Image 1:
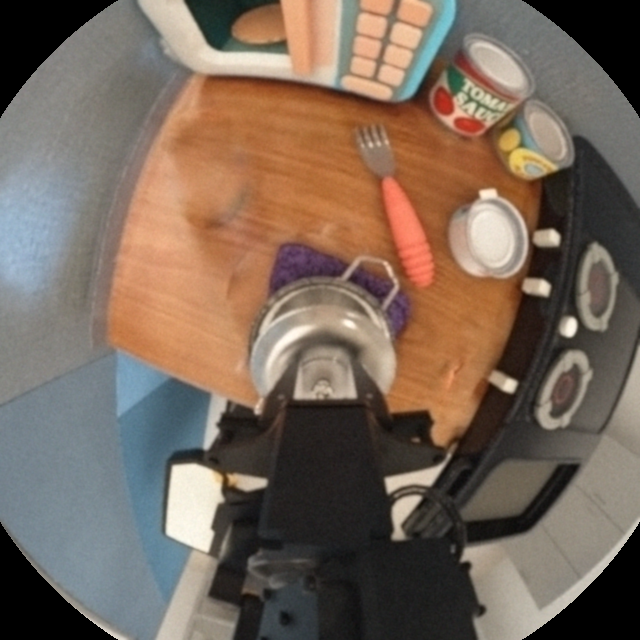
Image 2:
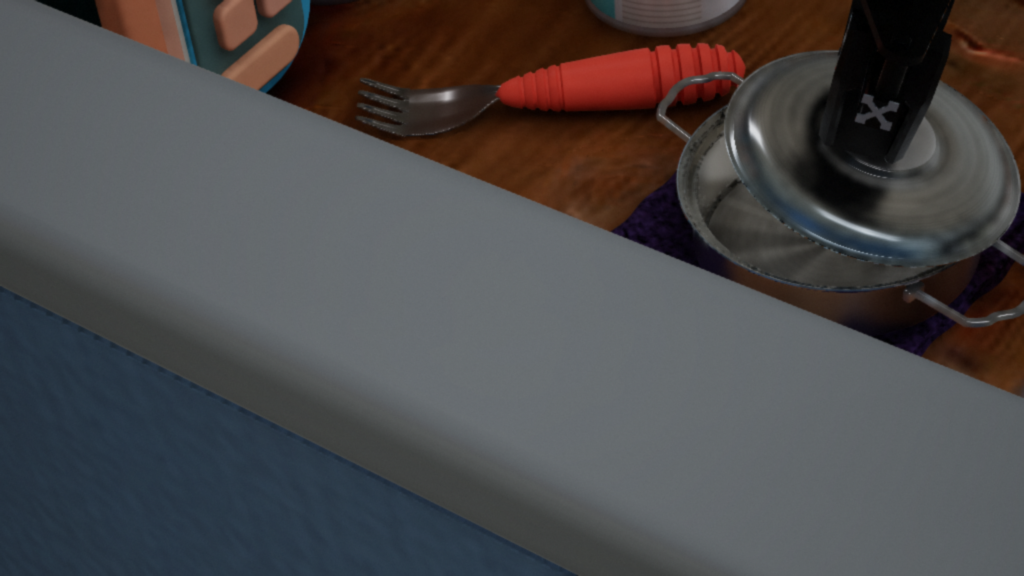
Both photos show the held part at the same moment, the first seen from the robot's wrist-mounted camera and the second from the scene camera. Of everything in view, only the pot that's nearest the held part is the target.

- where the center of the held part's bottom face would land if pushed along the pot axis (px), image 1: (322, 367)
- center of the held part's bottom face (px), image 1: (322, 373)
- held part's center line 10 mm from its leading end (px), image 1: (322, 382)
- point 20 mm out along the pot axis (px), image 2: (842, 132)
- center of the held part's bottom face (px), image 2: (871, 155)
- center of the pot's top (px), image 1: (321, 354)
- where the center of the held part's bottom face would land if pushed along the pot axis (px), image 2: (870, 182)
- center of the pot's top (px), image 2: (839, 181)
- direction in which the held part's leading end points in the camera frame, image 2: [-0.16, 0.66, 0.74]
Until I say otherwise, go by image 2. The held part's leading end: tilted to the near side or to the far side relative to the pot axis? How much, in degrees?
2° to the far side
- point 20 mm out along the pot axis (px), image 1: (321, 364)
